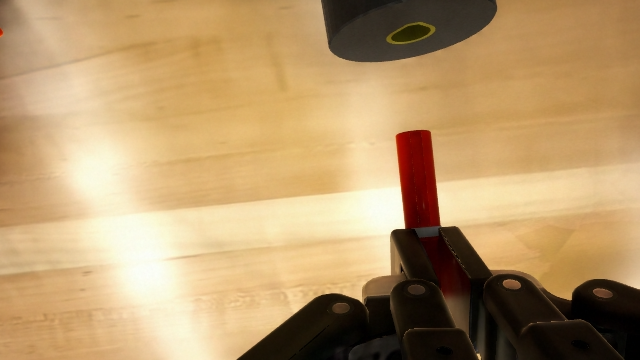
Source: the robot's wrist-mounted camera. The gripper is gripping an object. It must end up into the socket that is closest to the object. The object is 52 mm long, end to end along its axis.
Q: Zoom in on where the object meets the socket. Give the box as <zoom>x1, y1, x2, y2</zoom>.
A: <zoom>250, 0, 550, 300</zoom>
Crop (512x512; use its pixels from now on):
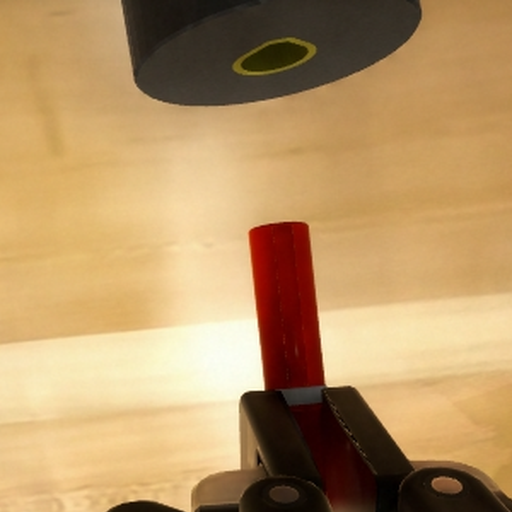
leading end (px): [278, 226]
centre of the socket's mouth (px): [274, 57]
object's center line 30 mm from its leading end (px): [295, 385]
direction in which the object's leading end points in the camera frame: [-0.09, -0.99, 0.09]
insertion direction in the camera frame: [-0.16, -0.98, 0.09]
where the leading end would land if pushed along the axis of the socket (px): [249, 63]
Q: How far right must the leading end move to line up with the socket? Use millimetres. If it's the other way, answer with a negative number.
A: +4.9
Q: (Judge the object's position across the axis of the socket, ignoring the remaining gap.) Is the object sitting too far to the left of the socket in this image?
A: Yes
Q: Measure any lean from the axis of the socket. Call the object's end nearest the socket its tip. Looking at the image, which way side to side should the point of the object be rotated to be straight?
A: Left
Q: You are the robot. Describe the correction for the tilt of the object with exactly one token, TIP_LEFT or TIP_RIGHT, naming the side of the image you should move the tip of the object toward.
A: TIP_LEFT
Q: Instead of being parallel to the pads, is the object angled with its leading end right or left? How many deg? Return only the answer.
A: left, 2 degrees
